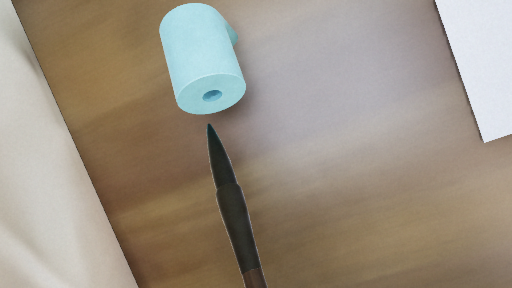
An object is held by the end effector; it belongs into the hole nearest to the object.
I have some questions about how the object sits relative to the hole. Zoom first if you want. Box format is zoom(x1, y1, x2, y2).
zoom(140, 80, 270, 210)
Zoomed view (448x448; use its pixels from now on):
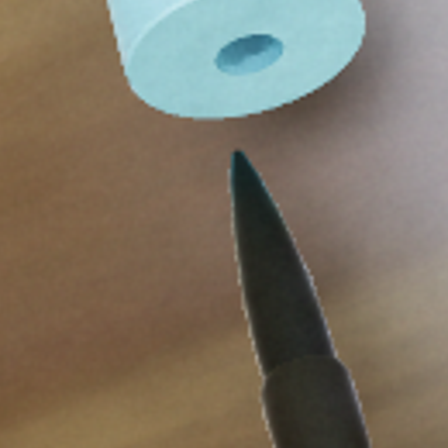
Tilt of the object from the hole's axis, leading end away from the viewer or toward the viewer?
Away
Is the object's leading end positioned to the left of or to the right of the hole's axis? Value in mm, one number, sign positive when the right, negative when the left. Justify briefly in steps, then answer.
Leading end at (236, 151), hole at (249, 55)
Gap along the axis ≈ 12.7 mm
Pushed straight in, it lands at (216, 78)
Its miss has a component of 38.7 px to the left
Scale that way ≈ 6.75 px/mm
Offset = 38.7 / 6.75 = 5.7 mm
=> -5.7
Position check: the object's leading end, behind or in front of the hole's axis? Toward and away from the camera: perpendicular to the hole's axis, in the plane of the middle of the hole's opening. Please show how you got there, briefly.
Leading end at (236, 151), hole at (249, 55)
Gap along the axis ≈ 12.7 mm
Pushed straight in, it lands at (216, 78)
Its miss has a component of 13.9 px away from the viewer
Scale that way ≈ 3.52 px/mm
Offset = 13.9 / 3.52 = 3.9 mm
=> Behind
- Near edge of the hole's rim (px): (244, 36)
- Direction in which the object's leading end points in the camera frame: [-0.31, -0.78, 0.54]
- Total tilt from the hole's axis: 13°
